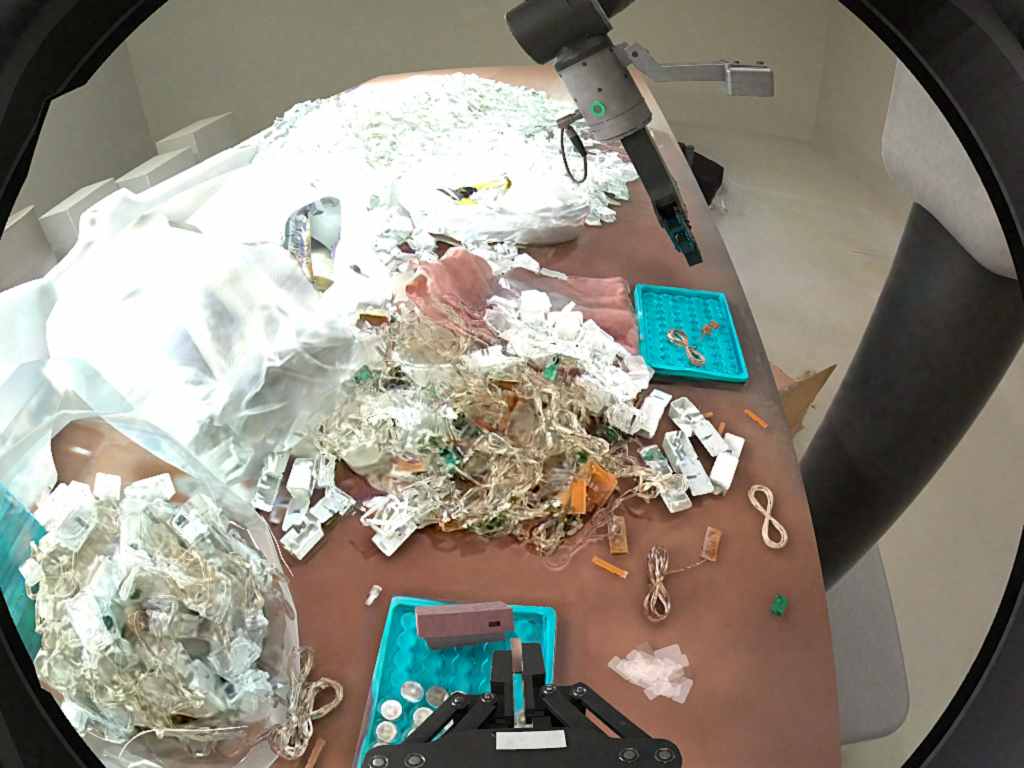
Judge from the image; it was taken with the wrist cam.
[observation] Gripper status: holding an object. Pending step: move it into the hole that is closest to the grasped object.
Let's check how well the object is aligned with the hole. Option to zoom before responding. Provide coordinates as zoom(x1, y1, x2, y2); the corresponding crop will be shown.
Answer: zoom(470, 610, 570, 710)
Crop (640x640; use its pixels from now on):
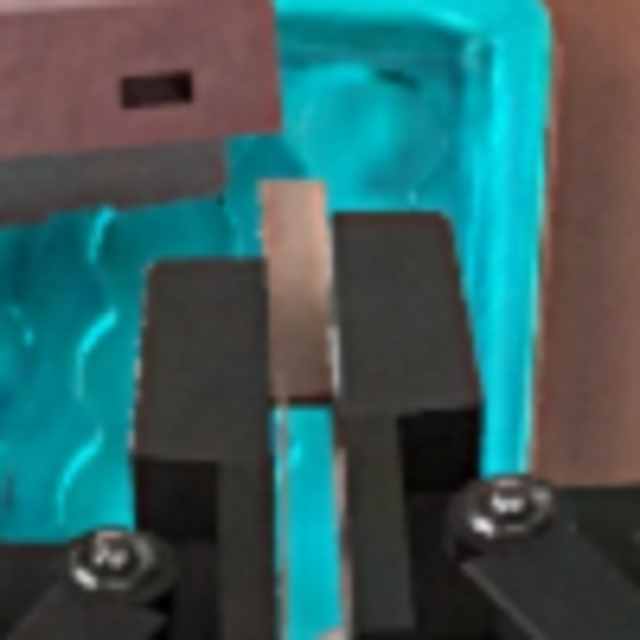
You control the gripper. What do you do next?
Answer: Tilt the object's back end 10° right and 27° up in the image, pivoting on its leading end. Shift the object 8.2 mm left and 6.2 mm up in the image. Then guide it straight in.
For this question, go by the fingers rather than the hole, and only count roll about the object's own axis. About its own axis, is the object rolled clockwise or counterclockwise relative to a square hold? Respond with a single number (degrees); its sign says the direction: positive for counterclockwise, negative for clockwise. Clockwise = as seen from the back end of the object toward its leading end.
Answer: -1
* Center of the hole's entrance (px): [156, 90]
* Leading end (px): [292, 187]
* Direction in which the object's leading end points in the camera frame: [-0.02, -0.16, 0.99]
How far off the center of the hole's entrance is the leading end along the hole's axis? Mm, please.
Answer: Unclear from nearly end-on: about 0 to 19 mm. A side view would settle it.
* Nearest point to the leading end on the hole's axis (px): [168, 101]
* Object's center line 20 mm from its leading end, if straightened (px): [366, 248]
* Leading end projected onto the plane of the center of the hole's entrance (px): [278, 175]
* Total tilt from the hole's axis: 29°
